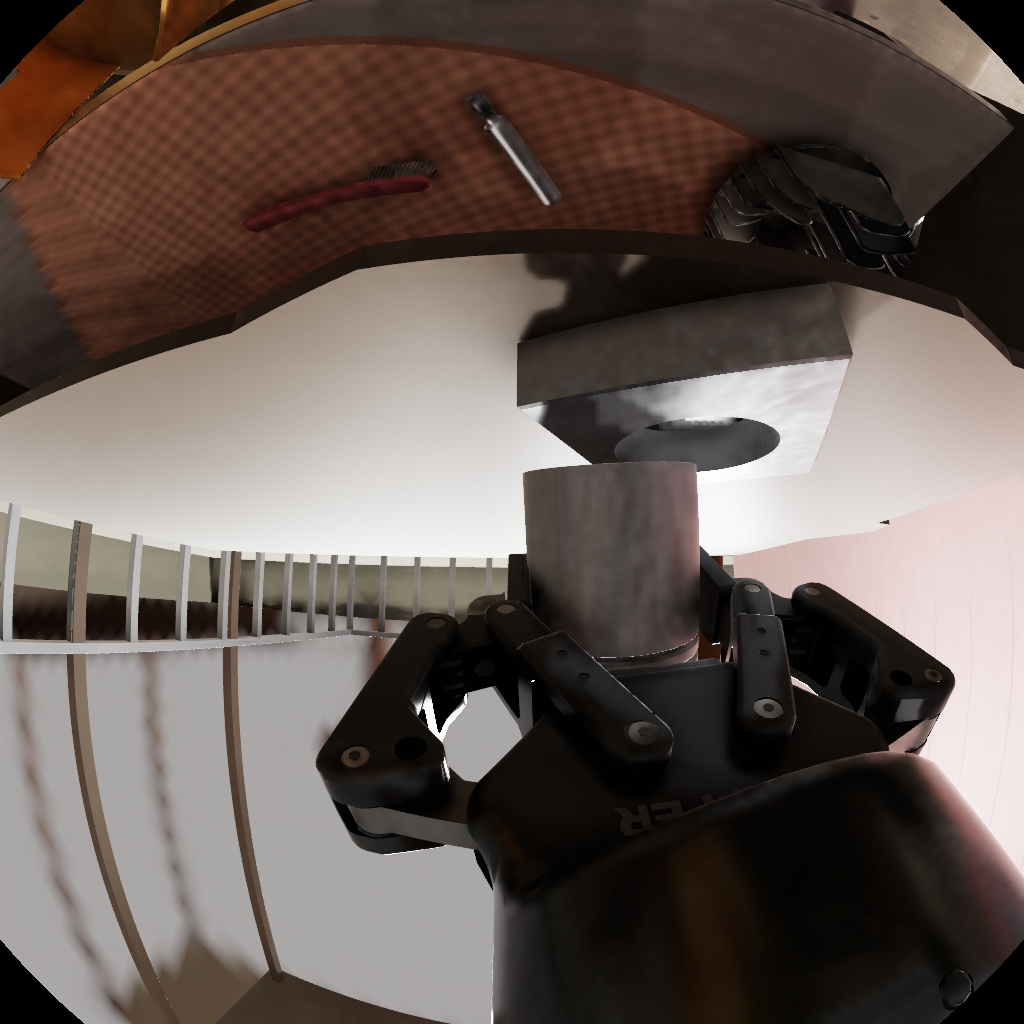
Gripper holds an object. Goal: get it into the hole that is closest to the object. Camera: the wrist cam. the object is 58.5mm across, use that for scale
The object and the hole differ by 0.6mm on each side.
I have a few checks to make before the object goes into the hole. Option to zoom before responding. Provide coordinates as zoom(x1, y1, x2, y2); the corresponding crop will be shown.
zoom(260, 170, 810, 720)
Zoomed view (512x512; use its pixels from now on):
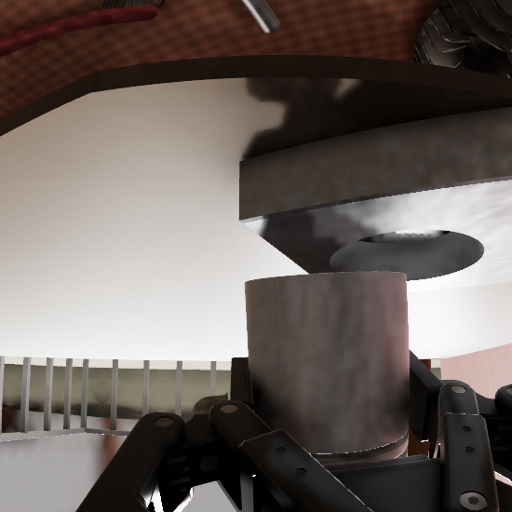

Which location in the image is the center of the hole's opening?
(407, 260)

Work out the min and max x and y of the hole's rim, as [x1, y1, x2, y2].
[330, 229, 484, 281]

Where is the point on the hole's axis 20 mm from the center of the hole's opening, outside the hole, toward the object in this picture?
(411, 312)

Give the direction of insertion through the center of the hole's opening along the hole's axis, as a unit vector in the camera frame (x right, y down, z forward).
[0.01, -0.98, 0.19]

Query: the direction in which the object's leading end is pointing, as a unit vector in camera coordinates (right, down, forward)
[-0.05, -1.00, -0.03]

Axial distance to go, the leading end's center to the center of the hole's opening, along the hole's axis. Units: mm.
8 mm

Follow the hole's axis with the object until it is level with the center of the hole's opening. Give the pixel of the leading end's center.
(324, 258)

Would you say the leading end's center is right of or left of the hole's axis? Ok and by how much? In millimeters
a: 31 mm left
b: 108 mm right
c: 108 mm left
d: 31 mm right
a

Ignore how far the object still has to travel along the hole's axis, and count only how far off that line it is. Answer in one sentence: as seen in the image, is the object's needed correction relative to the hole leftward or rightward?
Its needed correction is rightward.

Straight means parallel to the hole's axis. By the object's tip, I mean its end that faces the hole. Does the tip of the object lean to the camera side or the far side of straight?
It leans to the camera side, by 13°.

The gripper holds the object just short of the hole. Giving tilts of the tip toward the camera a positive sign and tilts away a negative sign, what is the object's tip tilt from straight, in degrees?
+13°

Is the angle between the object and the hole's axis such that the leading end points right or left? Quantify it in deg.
0°

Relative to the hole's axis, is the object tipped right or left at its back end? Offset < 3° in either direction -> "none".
none

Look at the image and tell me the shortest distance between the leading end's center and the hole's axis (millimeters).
32 mm
